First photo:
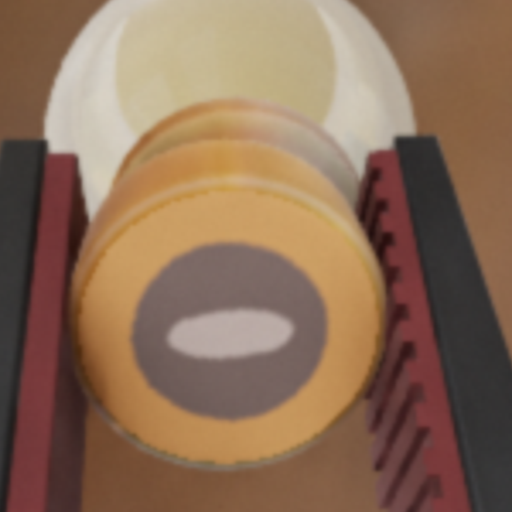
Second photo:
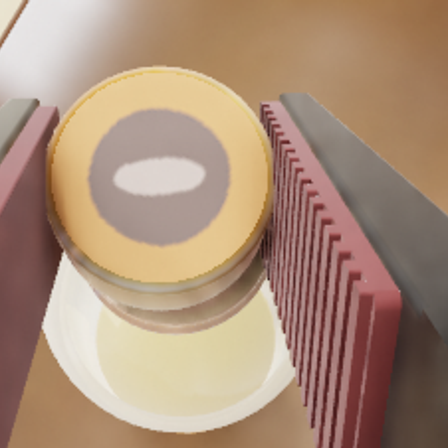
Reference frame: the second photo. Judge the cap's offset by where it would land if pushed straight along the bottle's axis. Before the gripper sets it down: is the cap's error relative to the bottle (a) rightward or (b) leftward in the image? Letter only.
b
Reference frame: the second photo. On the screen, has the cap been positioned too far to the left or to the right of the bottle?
It has been positioned too far to the left.
